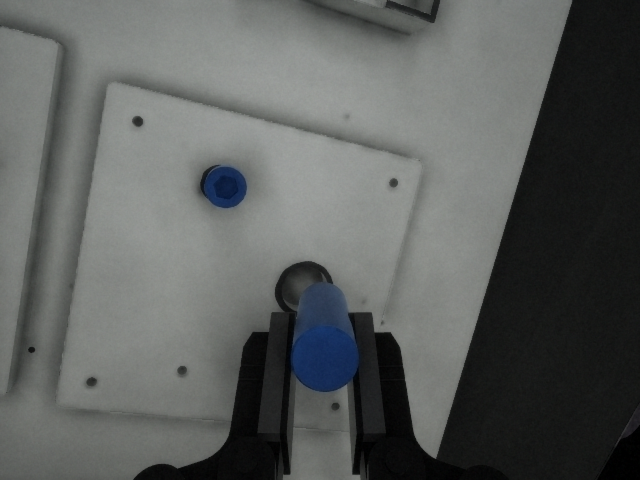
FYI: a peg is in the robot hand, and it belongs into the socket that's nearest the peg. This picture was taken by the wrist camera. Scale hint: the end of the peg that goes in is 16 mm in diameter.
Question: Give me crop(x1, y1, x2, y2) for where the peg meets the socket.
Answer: crop(190, 230, 420, 460)
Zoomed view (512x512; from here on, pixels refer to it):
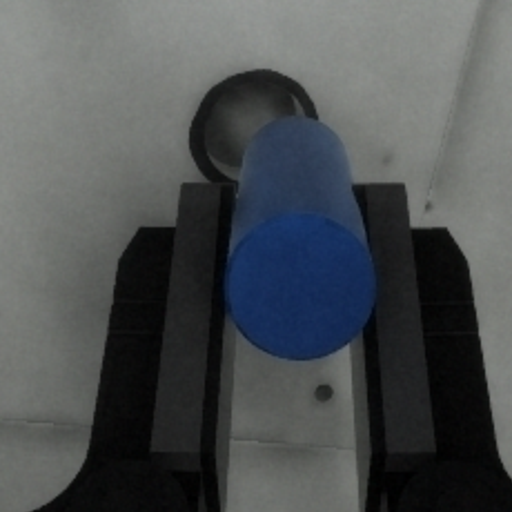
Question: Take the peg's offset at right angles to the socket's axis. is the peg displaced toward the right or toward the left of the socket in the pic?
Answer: toward the right
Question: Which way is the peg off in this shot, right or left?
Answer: It's off to the right.
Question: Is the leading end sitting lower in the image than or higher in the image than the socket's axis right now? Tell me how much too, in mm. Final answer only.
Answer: 0 mm
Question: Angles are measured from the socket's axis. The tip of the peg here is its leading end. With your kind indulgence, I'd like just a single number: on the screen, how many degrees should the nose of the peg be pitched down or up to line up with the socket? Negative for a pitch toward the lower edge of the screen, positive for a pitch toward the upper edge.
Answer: +5°
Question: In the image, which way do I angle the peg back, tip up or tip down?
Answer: Tip up
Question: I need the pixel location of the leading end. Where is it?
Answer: [295, 167]
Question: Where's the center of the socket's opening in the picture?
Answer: [256, 132]
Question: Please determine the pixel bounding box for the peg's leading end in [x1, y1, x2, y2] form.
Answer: [242, 115, 349, 219]
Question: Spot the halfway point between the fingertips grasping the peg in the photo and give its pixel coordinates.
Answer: [293, 269]
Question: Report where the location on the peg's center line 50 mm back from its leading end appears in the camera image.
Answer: [297, 287]
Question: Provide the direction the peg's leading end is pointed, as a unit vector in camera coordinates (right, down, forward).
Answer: [0.00, -0.12, 0.99]
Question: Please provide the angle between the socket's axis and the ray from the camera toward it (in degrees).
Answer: 21°
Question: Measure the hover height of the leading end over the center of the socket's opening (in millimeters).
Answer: 19 mm
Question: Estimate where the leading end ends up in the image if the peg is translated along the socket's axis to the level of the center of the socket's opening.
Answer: [268, 130]
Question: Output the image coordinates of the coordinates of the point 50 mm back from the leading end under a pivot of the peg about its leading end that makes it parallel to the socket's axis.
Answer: [409, 320]
